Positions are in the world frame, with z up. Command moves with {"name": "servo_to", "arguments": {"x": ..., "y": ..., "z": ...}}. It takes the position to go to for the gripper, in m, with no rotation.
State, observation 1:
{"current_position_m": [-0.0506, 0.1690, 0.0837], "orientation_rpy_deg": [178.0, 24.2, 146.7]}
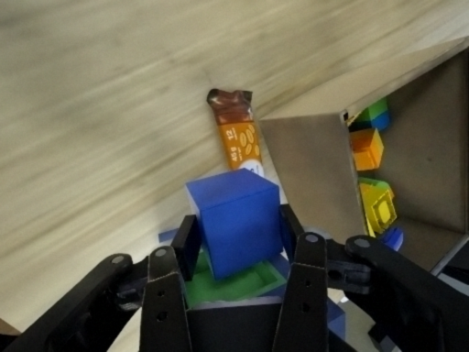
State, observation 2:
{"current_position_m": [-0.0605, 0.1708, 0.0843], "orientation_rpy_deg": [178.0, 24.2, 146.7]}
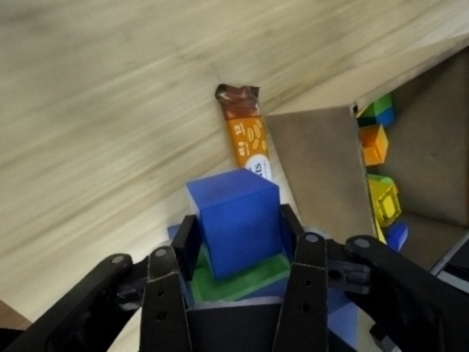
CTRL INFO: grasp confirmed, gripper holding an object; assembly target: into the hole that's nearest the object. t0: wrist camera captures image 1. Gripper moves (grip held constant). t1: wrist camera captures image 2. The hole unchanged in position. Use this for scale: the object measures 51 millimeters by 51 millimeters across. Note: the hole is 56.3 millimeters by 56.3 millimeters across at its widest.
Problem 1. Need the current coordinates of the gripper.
[-0.0605, 0.1708, 0.0843]

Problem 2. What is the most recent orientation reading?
[178.0, 24.2, 146.7]
